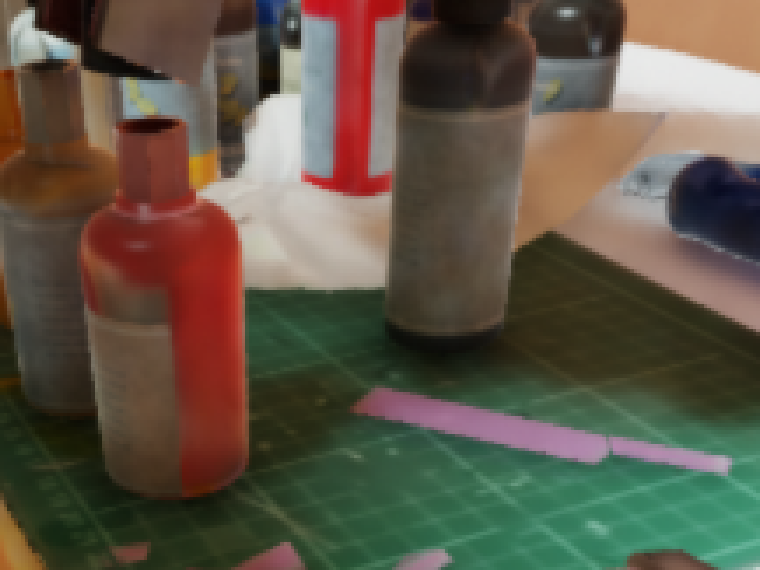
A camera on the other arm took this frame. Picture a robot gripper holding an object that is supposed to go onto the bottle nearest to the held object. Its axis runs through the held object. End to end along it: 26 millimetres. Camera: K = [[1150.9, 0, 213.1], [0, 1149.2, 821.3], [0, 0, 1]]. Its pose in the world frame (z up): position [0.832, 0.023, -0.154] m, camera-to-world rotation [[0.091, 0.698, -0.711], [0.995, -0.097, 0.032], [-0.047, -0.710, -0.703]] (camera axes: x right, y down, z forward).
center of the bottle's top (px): [150, 125]
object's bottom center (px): [126, 73]
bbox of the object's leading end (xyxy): [79, 65, 173, 82]
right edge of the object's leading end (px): [174, 80]
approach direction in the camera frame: [0.05, 0.71, 0.70]
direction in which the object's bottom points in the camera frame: [-0.13, 0.79, 0.60]
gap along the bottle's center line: 7.8 mm
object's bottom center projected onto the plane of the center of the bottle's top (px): [130, 118]
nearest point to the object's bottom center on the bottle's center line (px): [147, 80]

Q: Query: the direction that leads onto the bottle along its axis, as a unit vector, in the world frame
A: [0.00, 0.00, -1.00]

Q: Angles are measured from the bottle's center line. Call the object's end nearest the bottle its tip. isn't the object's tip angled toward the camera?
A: yes

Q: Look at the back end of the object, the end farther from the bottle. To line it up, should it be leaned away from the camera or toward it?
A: Toward it

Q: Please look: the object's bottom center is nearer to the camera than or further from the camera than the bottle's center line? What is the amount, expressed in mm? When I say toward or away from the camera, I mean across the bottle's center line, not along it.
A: Can't tell exactly from this view: somewhere between 2.0 mm nearer and 10.0 mm further. A closer look or another angle would help.

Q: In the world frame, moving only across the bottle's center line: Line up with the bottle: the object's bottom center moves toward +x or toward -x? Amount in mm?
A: Hard to tell from this view: somewhere between 1.0 mm -x and 10.0 mm +x. I'd look again from closer, or from another side.

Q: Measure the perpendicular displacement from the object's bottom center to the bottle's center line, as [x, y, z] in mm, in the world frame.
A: [6.9, 3.7, 0.0]

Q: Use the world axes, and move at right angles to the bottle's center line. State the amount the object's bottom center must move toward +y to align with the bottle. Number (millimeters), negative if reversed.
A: 3.7

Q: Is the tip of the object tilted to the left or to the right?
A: The tip is tilted to the left.

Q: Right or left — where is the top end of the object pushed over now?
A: It is pushed over to the right.
